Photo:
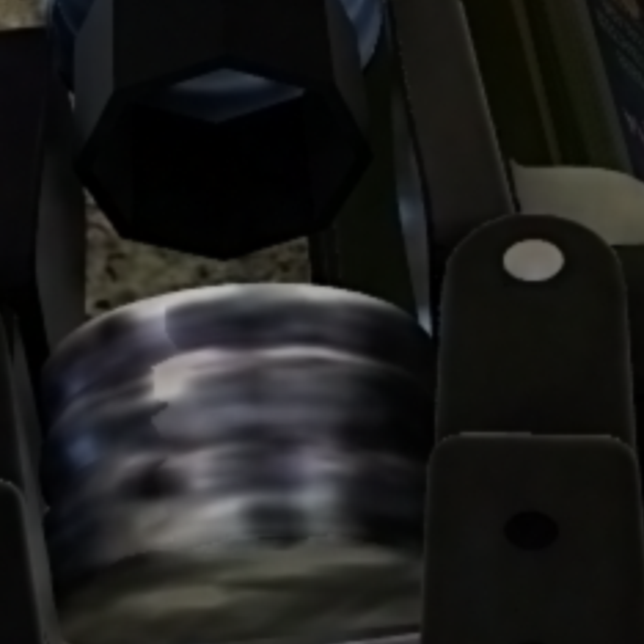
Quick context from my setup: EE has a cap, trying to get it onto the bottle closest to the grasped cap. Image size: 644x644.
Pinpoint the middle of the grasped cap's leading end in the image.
(239, 363)
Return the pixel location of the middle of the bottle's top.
(225, 162)
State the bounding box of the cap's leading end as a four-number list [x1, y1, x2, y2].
[39, 279, 435, 435]
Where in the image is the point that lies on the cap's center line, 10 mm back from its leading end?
(247, 495)
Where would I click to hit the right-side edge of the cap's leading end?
(436, 349)
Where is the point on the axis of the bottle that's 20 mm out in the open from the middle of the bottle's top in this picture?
(238, 363)
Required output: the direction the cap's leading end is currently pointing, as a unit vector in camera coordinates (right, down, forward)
[-0.08, -0.82, 0.56]
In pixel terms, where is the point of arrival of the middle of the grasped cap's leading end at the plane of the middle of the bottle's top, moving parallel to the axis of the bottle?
(227, 183)
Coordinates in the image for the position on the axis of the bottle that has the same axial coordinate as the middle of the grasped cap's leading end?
(236, 342)
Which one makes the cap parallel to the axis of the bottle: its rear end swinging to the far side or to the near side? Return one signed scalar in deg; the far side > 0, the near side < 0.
-15
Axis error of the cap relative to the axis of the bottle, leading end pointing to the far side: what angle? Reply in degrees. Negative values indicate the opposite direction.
-15
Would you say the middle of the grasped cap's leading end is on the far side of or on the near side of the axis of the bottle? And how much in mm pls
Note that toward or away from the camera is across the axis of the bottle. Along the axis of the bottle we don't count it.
far side, 2.5 mm
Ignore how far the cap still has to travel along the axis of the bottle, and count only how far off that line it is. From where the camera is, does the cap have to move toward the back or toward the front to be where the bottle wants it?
front
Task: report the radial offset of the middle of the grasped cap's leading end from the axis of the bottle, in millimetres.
2.5 mm
